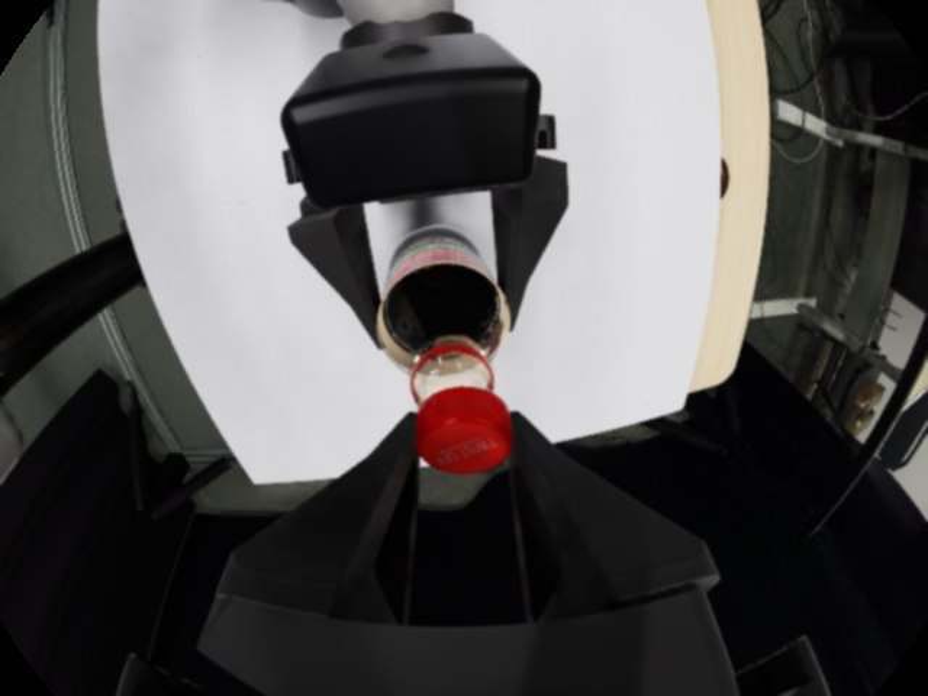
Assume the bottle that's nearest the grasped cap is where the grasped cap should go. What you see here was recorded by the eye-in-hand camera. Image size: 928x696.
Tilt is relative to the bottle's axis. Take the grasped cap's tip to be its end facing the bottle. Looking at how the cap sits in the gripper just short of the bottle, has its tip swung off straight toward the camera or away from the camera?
Its tip has swung 7° toward the camera.

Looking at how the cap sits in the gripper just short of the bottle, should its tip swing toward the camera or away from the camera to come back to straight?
Its tip should swing 7° away from the camera.

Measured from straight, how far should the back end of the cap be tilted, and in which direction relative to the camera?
7°, toward the camera

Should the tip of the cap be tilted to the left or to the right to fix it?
The tip should be tilted to the left.

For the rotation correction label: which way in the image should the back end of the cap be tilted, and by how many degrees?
Right, 6°

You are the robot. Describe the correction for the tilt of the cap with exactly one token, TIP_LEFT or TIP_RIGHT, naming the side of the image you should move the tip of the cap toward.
TIP_LEFT

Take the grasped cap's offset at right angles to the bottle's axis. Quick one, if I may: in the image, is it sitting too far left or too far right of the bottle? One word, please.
right

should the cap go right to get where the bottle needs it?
no

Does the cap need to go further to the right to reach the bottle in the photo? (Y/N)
N
